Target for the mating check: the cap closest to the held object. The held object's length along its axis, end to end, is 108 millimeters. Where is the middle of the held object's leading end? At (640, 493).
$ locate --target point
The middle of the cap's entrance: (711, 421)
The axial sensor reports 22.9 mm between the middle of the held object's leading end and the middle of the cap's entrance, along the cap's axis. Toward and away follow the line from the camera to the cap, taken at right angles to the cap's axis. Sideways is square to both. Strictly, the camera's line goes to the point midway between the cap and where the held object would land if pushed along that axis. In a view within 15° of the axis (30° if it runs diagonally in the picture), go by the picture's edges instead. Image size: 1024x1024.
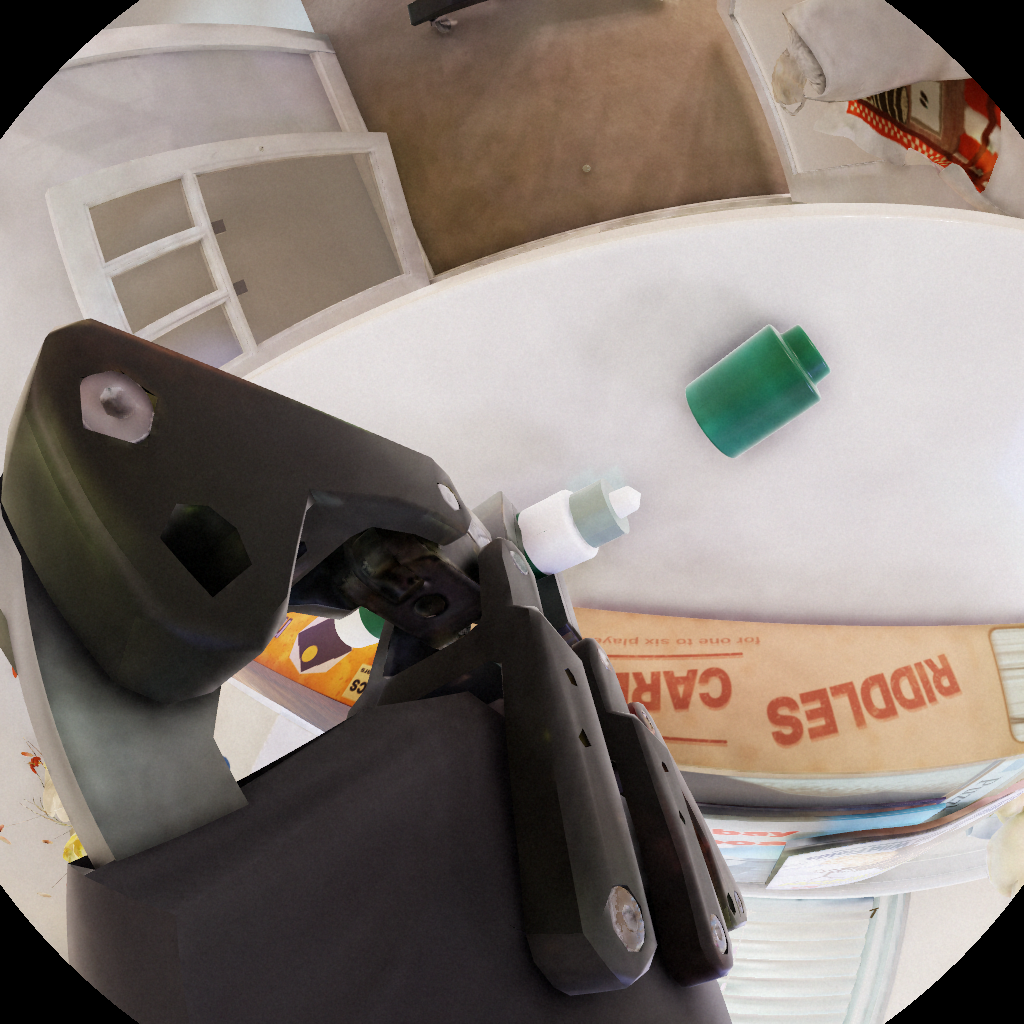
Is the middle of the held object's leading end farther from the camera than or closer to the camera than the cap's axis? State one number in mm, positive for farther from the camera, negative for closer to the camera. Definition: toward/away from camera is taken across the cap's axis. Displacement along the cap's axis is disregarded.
-3.6

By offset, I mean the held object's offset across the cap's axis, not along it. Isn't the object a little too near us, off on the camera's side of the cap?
Yes

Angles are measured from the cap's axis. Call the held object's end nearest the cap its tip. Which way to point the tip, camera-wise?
Toward the camera.

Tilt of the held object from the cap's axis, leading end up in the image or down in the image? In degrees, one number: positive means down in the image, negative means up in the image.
7.1

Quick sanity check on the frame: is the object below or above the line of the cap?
Below

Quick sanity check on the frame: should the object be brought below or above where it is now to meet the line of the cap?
Above
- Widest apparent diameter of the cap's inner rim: 80 px
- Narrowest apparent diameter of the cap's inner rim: 23 px
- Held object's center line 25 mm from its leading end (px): (551, 536)
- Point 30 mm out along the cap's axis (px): (615, 487)
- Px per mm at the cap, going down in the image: 4.7
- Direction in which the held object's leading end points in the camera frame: [0.80, -0.41, -0.44]
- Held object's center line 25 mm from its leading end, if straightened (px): (571, 537)
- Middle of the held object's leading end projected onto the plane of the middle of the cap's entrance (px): (719, 442)
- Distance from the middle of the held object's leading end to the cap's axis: 5.7 mm
